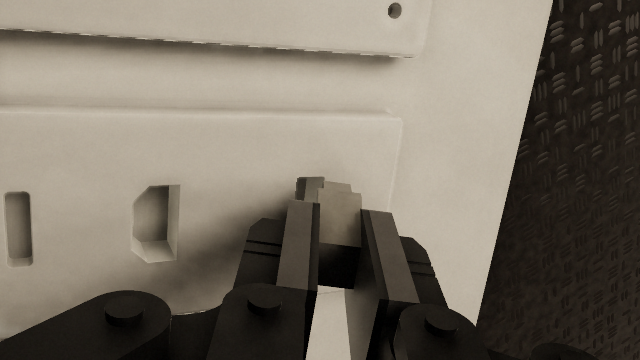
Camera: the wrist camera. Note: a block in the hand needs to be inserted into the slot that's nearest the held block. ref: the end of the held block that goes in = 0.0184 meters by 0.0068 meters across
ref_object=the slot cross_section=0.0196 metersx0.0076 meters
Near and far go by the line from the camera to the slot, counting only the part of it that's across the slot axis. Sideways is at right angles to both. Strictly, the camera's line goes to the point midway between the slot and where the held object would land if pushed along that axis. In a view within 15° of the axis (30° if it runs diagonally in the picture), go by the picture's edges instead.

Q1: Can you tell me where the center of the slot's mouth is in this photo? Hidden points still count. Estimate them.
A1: [306, 213]
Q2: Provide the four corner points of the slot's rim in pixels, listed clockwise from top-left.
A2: [297, 177], [324, 176], [315, 247], [289, 249]
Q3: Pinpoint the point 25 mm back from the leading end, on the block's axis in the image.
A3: [335, 264]
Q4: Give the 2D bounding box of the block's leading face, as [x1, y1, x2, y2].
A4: [312, 180, 350, 252]
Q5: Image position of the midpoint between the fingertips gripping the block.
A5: [333, 259]
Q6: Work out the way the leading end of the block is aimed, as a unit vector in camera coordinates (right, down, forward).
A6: [-0.02, -0.33, 0.94]
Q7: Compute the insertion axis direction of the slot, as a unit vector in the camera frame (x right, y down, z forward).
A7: [-0.43, -0.34, 0.84]
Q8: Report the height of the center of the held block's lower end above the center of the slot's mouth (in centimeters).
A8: 0.59 cm
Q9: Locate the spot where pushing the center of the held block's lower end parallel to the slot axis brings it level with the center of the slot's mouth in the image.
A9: [320, 208]
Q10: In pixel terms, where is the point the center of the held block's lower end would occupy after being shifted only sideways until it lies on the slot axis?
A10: [316, 222]
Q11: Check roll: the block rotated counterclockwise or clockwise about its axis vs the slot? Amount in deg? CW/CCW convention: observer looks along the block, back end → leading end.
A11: Clockwise, 1°
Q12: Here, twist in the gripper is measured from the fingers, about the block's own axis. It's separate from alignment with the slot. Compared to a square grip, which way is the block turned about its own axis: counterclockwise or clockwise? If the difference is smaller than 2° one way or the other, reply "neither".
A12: neither
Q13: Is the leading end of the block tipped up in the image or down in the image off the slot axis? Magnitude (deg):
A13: Up, 16°
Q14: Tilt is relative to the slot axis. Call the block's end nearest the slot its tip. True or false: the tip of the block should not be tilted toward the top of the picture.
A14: True
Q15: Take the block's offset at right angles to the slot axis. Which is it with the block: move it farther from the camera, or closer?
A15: Move it closer to the camera, 2.0 mm.
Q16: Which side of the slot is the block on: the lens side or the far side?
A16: the far side
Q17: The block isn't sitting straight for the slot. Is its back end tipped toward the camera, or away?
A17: Toward
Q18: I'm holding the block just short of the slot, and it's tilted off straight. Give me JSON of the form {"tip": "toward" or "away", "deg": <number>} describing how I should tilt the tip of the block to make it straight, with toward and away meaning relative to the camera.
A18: {"tip": "toward", "deg": 19}
